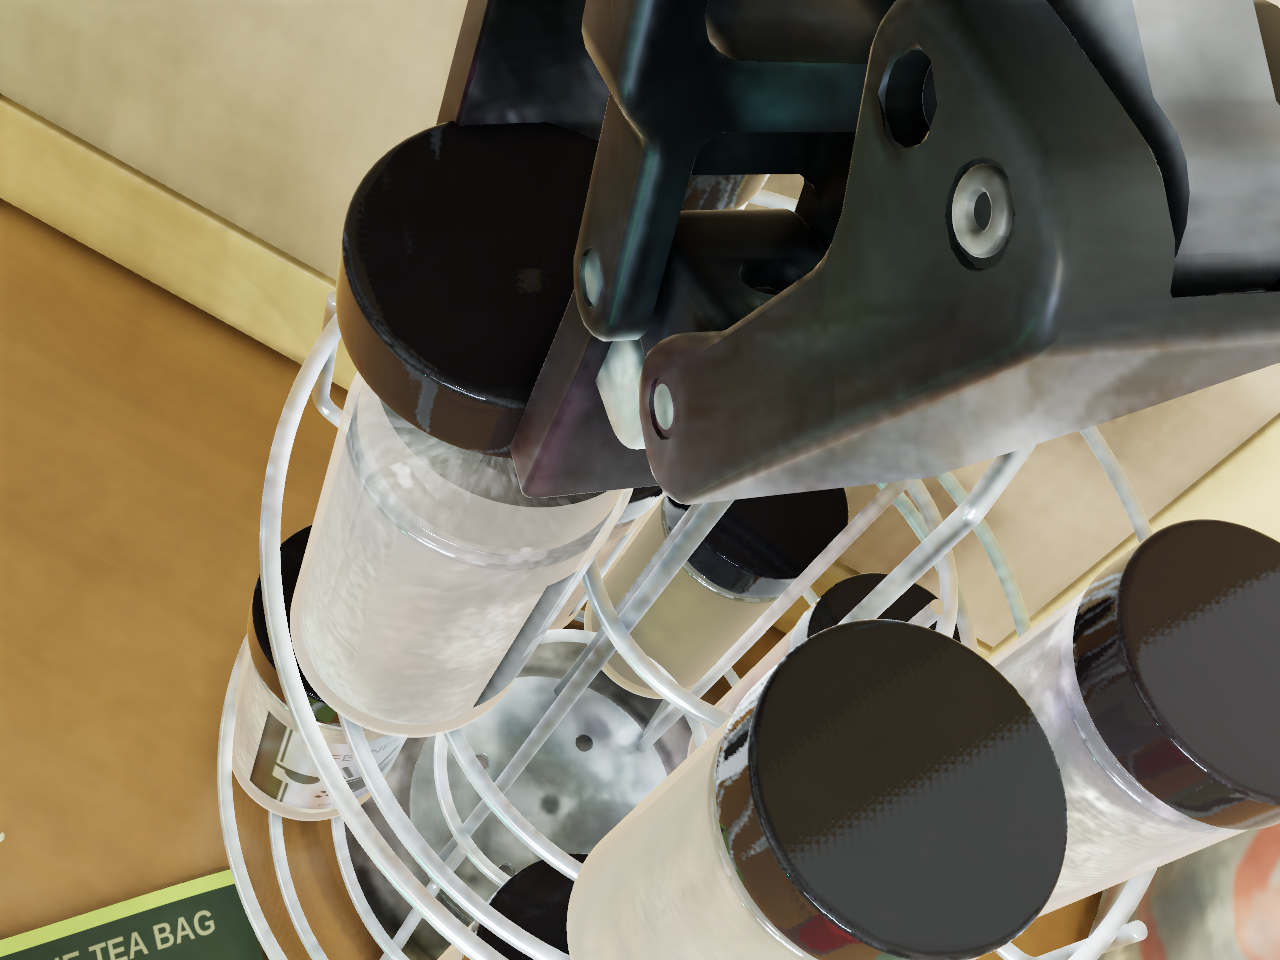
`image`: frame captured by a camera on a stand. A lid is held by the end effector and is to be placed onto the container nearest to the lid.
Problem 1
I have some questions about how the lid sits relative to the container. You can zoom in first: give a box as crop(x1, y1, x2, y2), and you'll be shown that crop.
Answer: crop(200, 90, 830, 720)
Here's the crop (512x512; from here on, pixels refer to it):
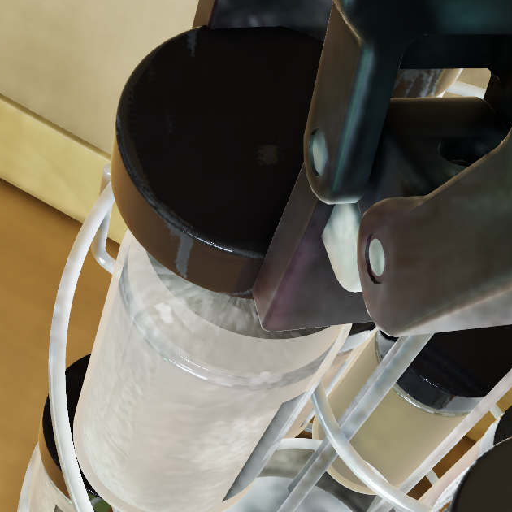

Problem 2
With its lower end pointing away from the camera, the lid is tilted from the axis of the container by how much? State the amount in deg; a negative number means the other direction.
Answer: 1.5
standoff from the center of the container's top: 23.7 mm
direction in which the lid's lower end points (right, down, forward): [-0.24, 0.47, 0.85]
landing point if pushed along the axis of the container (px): (221, 254)
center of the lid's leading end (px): (252, 178)

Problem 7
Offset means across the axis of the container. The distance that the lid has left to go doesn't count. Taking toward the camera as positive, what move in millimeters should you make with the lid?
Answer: 2.2 mm

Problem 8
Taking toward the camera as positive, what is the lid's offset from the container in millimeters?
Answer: -2.2 mm
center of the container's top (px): (242, 275)
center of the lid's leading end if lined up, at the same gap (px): (275, 201)

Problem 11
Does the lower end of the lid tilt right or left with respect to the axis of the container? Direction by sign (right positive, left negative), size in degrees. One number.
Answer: 3.7

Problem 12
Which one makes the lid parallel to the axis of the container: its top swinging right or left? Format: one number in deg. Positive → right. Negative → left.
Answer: 3.7
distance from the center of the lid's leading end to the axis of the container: 5.3 mm
